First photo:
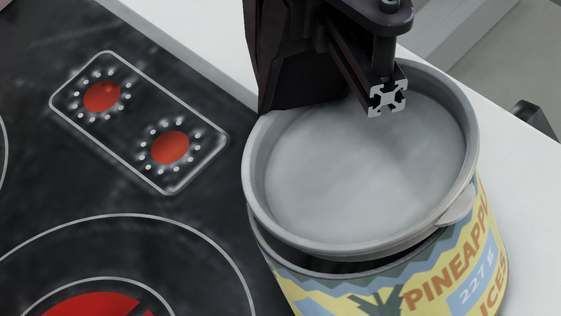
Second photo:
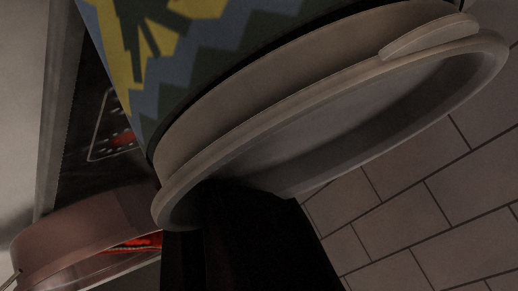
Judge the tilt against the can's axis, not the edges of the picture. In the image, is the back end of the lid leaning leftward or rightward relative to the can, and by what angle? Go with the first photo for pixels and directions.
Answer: Rightward, 2°
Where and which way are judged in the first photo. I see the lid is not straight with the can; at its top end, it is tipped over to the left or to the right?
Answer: It is tipped to the right.
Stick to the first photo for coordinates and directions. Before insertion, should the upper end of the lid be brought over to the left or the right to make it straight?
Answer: left
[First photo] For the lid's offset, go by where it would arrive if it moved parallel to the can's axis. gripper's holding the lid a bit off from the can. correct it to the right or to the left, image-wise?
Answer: to the left
